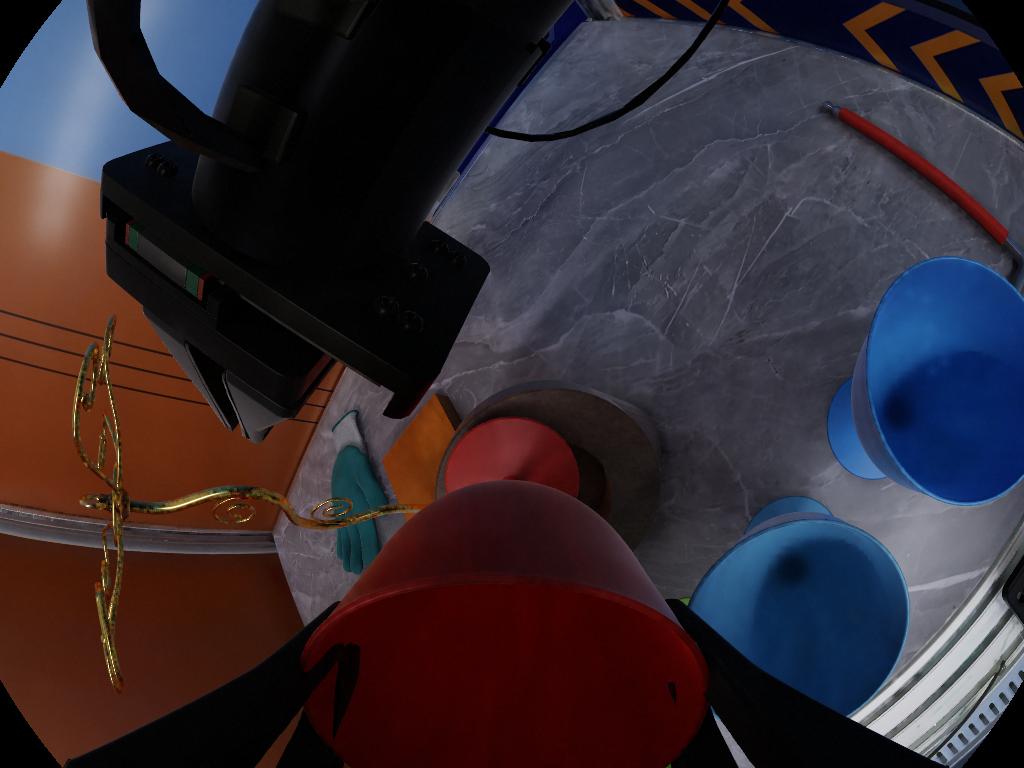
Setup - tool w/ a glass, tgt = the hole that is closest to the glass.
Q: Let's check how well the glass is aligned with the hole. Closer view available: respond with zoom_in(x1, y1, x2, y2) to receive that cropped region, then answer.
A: zoom_in(150, 168, 750, 768)
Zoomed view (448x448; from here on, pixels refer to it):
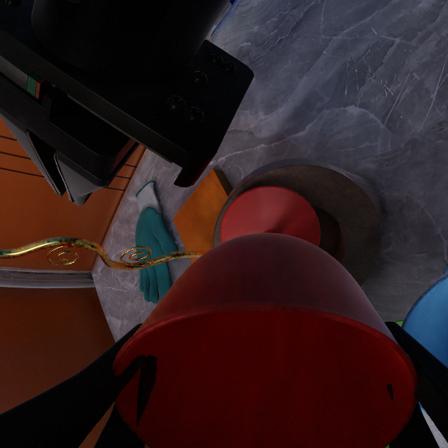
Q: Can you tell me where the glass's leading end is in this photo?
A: [270, 234]
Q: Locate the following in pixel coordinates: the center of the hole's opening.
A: [298, 249]
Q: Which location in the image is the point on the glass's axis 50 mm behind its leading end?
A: [269, 261]
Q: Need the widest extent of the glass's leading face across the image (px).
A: 99 px
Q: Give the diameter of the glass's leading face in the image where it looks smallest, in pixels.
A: 93 px
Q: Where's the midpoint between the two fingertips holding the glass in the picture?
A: [265, 342]
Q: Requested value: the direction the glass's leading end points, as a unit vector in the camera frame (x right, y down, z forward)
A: [0.01, -0.08, 1.00]
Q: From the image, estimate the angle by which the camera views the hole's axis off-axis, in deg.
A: 27 degrees
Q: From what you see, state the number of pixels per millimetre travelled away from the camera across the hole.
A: 1.1
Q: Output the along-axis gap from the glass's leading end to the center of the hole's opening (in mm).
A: 14.8 mm
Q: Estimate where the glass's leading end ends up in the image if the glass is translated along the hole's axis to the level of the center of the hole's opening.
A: [270, 227]
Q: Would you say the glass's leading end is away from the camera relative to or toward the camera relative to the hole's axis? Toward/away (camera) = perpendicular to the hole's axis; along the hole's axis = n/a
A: Toward
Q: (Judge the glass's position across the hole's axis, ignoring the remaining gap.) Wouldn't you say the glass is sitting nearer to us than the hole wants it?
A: Yes
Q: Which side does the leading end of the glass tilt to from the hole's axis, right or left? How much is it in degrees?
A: 0 degrees
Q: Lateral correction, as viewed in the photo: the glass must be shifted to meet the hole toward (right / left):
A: Right
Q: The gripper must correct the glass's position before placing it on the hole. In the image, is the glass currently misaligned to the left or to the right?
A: To the left
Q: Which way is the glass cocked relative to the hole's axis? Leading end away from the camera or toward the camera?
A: Away
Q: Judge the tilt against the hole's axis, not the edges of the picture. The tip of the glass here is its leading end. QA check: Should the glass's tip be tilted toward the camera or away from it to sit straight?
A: The tip should be tilted 5° toward the camera.
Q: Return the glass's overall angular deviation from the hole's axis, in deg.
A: 5 degrees
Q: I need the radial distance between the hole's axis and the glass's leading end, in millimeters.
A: 30.2 mm
